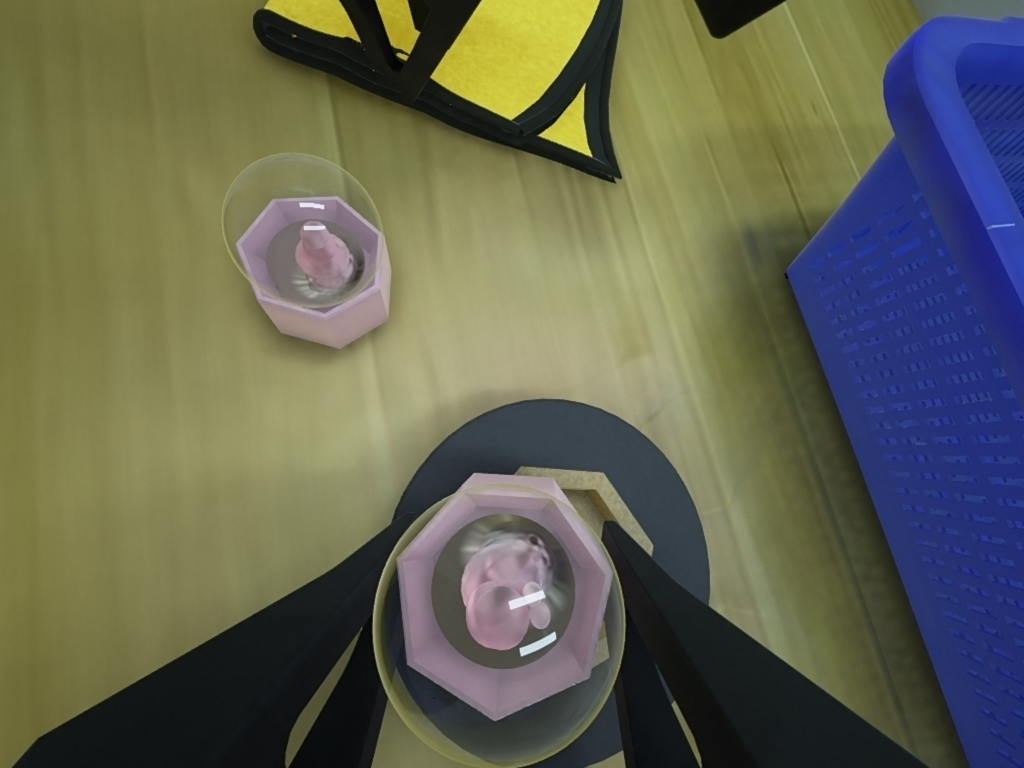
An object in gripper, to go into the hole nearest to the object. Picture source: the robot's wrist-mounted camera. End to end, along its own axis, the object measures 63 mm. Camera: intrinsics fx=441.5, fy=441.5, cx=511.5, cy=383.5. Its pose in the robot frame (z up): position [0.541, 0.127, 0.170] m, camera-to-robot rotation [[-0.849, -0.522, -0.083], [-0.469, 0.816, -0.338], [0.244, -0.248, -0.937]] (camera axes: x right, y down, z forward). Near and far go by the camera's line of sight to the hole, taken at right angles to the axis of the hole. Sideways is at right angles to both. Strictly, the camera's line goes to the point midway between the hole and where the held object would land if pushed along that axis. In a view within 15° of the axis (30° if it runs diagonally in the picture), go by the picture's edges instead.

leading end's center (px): (508, 561)
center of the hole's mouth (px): (560, 566)
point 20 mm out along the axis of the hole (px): (587, 577)
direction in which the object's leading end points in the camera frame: [0.02, 0.22, 0.98]
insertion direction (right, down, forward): [-0.24, 0.25, 0.94]
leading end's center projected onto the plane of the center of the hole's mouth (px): (499, 556)
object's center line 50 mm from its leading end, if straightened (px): (579, 599)
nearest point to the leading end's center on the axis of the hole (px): (574, 572)
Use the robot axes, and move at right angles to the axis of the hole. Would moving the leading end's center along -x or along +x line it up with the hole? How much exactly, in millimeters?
-x, 18.3 mm
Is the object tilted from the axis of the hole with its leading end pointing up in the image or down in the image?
up
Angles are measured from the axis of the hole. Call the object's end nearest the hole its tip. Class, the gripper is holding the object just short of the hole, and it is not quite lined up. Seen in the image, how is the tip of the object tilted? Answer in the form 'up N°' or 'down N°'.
up 8°
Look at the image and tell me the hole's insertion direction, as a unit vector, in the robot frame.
[0.00, 0.00, -1.00]
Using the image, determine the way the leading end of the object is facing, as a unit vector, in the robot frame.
[-0.21, -0.16, -0.96]
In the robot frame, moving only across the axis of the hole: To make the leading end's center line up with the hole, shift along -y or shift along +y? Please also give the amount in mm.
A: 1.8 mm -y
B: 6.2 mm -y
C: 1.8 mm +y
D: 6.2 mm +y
B
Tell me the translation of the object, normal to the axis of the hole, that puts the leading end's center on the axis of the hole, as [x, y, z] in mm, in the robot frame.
[-18.3, -6.2, 0.0]
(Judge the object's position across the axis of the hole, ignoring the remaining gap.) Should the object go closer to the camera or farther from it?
Farther
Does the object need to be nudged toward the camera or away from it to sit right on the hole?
Away from it
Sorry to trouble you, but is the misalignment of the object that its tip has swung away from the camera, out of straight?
Yes
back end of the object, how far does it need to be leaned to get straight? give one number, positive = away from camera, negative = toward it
+13°
